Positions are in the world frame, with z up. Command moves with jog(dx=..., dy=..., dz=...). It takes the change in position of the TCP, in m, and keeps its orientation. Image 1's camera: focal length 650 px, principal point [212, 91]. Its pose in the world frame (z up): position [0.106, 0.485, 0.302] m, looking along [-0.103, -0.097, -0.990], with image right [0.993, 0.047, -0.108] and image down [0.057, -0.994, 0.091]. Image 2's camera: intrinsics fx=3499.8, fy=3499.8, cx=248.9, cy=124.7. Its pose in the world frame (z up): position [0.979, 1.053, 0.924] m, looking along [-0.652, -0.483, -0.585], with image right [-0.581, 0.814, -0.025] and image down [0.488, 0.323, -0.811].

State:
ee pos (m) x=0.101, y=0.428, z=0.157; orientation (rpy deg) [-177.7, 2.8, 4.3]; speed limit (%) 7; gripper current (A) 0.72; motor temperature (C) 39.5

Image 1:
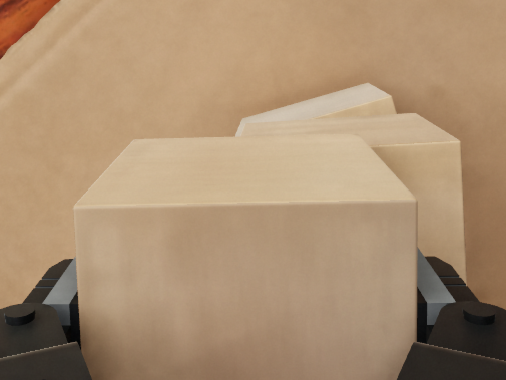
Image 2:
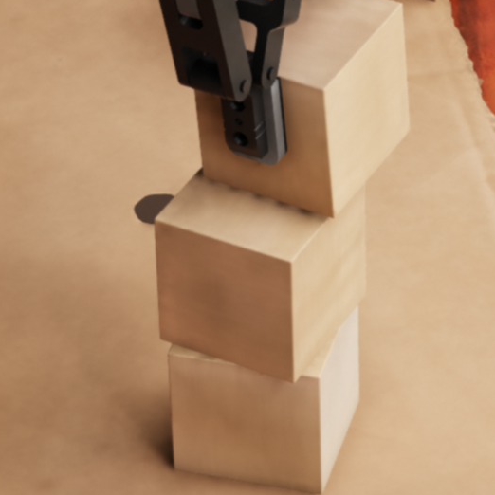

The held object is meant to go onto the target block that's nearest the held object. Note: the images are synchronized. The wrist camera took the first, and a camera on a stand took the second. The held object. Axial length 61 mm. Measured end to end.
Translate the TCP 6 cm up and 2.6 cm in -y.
jog(dx=0.000, dy=-0.026, dz=0.060)
